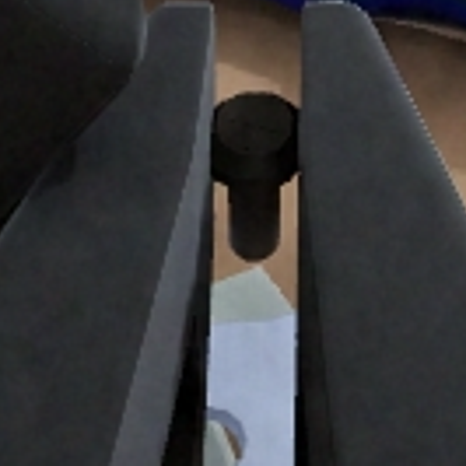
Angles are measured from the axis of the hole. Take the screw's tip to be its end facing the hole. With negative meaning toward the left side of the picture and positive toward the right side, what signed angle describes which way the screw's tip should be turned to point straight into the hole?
-8°
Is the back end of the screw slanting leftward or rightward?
It slants leftward.
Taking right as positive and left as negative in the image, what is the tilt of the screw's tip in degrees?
8°
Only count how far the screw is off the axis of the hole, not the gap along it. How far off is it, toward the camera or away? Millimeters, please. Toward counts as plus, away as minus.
+2.4 mm
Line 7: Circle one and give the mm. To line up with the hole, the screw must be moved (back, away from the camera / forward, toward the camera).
Back, away from the camera, 2.4 mm
